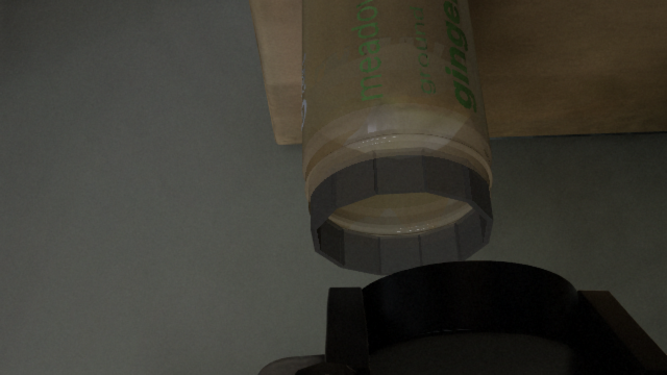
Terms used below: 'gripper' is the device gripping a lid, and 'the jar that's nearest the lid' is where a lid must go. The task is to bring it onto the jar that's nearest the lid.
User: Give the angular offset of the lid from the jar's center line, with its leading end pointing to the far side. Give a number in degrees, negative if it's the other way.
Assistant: -1

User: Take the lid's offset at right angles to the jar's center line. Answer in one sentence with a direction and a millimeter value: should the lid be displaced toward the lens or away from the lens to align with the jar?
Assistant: It should be displaced 1.2 mm away from the lens.

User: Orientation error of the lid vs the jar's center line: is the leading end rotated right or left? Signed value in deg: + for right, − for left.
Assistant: 1

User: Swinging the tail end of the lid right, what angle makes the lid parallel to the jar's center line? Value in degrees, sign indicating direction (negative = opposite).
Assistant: 1
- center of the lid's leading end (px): (461, 307)
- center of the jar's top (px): (401, 236)
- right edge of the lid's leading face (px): (577, 301)
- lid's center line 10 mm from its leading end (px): (465, 351)
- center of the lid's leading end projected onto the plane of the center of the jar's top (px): (453, 229)
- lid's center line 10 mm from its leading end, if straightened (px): (466, 351)
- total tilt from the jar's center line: 2°
